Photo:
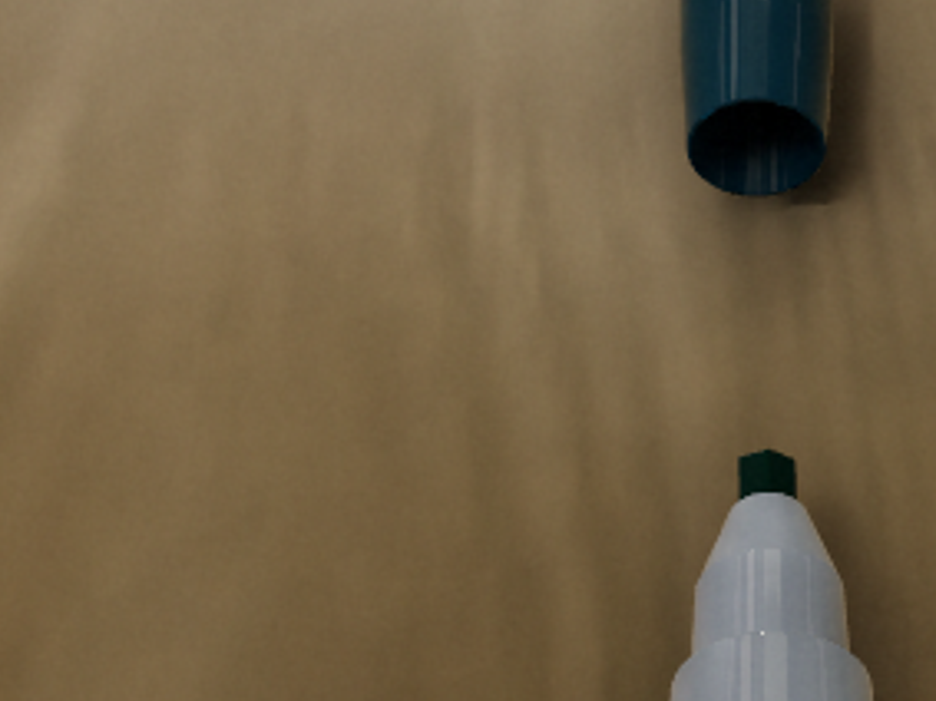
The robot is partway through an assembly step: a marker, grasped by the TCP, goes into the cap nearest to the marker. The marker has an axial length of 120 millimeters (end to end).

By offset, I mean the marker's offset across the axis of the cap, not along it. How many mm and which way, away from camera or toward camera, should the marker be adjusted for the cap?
3.1 mm away from the camera.

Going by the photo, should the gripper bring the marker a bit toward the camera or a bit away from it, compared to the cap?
A bit away from the camera, 3.1 mm.

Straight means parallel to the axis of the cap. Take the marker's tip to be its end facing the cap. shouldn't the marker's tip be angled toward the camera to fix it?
yes

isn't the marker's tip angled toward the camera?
no

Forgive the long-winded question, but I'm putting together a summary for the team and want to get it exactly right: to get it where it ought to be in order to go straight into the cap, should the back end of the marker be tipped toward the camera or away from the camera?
Away
